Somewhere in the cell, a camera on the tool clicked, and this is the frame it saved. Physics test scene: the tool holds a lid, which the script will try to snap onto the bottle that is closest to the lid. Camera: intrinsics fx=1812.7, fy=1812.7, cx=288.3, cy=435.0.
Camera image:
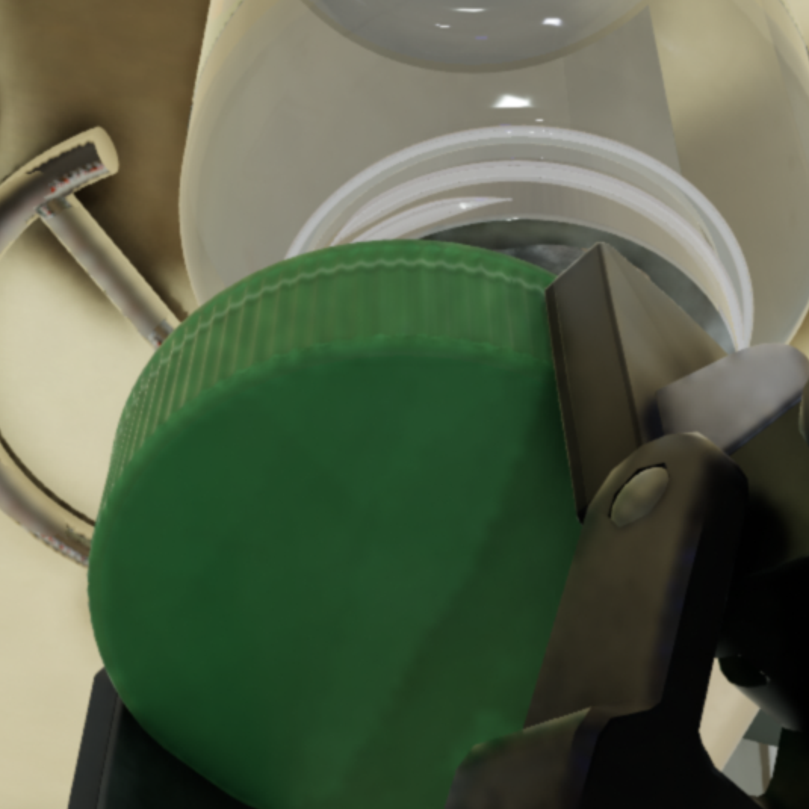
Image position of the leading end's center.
(400, 498)

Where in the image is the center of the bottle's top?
(512, 404)

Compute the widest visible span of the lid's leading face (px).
584 px

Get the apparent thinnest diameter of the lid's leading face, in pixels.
479 px

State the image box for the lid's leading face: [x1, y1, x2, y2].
[110, 237, 693, 718]

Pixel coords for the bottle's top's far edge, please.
(512, 564)

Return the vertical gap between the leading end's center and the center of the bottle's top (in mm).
17.2 mm

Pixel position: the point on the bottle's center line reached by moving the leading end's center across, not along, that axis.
(519, 513)

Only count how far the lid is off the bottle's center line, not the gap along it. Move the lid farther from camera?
Yes

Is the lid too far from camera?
No

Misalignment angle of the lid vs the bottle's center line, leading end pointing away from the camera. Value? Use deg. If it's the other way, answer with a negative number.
8.3

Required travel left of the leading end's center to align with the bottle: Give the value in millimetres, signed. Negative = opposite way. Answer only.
-11.9

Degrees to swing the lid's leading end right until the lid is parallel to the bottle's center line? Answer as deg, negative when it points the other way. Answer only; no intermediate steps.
1.0
